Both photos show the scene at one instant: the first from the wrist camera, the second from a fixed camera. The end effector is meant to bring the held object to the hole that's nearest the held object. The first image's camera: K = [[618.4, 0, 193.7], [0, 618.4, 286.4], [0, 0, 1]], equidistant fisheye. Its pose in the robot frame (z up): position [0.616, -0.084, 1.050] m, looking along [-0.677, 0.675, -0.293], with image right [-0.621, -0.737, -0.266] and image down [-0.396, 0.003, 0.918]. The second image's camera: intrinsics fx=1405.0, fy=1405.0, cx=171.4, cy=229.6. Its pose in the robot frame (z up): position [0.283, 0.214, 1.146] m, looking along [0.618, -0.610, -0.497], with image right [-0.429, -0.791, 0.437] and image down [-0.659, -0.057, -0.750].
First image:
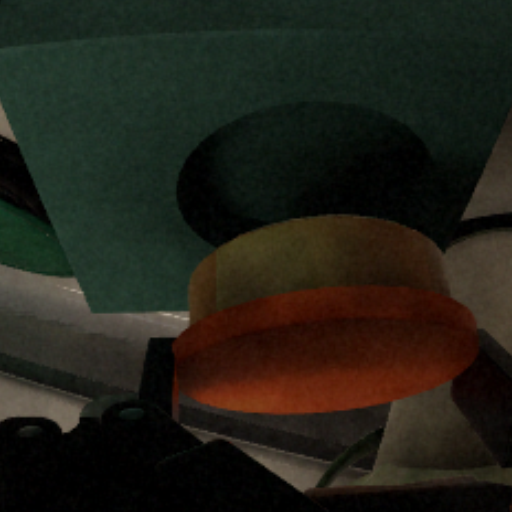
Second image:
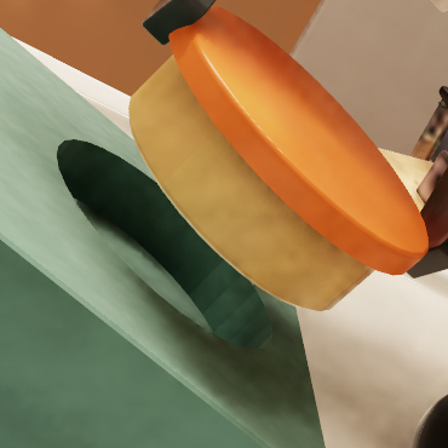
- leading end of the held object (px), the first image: [316, 278]
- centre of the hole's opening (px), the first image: [307, 196]
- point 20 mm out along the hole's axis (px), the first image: [313, 258]
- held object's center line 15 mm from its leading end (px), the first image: [322, 331]
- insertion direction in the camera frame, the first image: [0.01, -0.87, 0.49]
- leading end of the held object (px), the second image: [230, 202]
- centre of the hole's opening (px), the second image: [167, 241]
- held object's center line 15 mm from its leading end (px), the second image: [275, 160]
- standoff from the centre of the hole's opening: 20 mm
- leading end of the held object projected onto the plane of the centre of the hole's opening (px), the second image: [173, 261]
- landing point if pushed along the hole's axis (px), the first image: [310, 217]
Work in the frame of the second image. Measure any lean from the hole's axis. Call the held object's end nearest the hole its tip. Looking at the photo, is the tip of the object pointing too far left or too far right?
It's pointing too far left.
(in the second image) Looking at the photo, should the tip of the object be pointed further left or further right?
It should be pointed further right.
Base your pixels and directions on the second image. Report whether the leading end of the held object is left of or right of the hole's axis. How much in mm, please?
right, 4 mm
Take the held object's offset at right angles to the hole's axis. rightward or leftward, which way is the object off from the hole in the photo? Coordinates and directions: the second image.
rightward
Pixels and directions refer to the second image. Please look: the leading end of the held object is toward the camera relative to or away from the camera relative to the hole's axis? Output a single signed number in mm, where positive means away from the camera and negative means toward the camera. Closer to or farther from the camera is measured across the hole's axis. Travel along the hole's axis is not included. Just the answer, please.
-9
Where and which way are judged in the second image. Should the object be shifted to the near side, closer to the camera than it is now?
No
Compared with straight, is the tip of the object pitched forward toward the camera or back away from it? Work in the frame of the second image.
The tip is pitched back away from the camera.
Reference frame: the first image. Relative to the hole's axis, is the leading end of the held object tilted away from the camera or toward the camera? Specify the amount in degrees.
toward, 4.6 degrees
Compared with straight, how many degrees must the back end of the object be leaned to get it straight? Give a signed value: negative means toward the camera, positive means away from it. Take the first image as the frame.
-4.6°
